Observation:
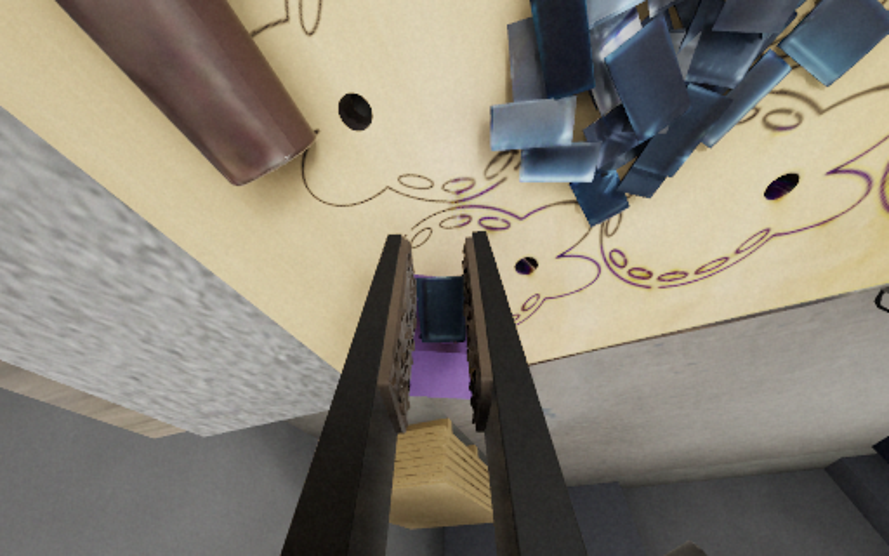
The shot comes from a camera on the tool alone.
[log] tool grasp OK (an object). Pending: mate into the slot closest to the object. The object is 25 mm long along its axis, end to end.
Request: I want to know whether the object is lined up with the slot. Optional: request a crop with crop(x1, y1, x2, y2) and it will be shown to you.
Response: crop(360, 250, 540, 430)
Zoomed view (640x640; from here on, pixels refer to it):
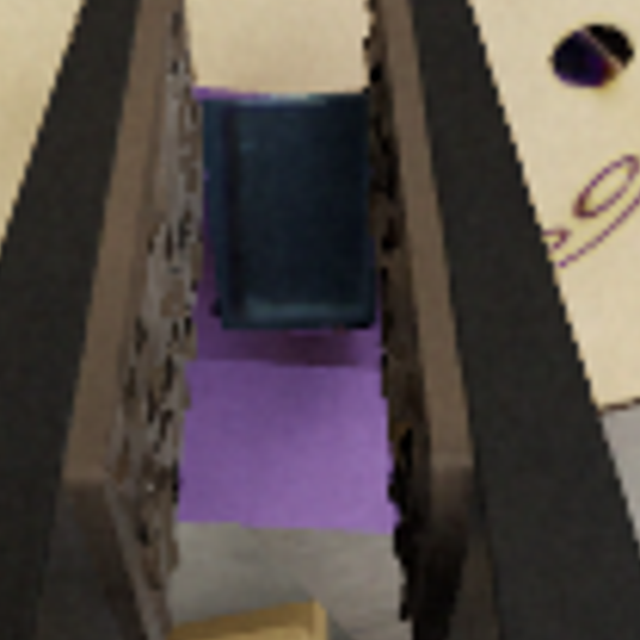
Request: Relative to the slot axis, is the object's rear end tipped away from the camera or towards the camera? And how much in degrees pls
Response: away, 18°
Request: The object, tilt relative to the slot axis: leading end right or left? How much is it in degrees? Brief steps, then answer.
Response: Leading end at (299, 326)
20 mm back along its center line: (285, 143)
If it were straight, that would be at (329, 189)
The difference has a component of 54.4 px left
At about 11.08 px/mm, that's 54.4 / 11.08 = 4.9 mm
Its rear end leans asin(4.9 / 20) = 14° that way, so its leading end points right
So: right, 14°
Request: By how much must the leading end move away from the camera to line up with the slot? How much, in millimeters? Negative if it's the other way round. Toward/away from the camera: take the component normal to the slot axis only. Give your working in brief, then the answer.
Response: Leading end at (299, 326), slot at (295, 318)
Gap along the axis ≈ 5.2 mm
Pushed straight in, it lands at (292, 356)
Its miss has a component of 37.9 px towards the camera
Scale that way ≈ 7.95 px/mm
Offset = 37.9 / 7.95 = 4.8 mm
So: 4.8
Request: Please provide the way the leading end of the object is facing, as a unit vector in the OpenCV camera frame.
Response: [0.06, 0.92, 0.38]
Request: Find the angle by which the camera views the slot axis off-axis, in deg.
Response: 37°
